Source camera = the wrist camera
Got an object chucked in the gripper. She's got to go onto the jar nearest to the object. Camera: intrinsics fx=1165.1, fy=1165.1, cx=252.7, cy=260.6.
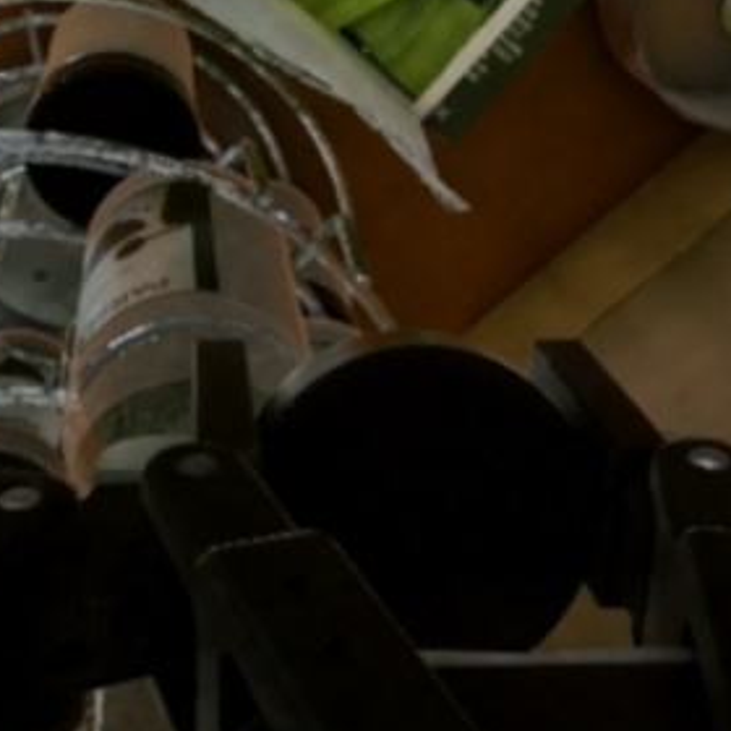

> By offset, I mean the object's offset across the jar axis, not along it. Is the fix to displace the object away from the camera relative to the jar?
Yes
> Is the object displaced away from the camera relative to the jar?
No
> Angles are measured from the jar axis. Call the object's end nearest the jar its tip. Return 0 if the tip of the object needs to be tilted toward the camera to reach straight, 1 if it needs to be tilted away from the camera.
0
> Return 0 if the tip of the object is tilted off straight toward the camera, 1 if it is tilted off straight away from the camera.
1
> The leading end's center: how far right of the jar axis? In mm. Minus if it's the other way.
28.5
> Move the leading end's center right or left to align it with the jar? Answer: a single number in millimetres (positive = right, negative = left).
-28.5
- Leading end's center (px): [403, 494]
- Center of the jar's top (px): [196, 438]
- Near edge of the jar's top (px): [171, 321]
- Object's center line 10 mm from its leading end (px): [416, 518]
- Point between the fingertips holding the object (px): [382, 396]
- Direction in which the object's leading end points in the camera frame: [-0.04, -0.10, 0.99]
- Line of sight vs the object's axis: 20°
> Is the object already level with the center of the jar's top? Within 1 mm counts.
No
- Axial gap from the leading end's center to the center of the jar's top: 34.2 mm
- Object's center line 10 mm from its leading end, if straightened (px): [418, 542]
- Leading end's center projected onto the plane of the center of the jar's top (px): [362, 364]
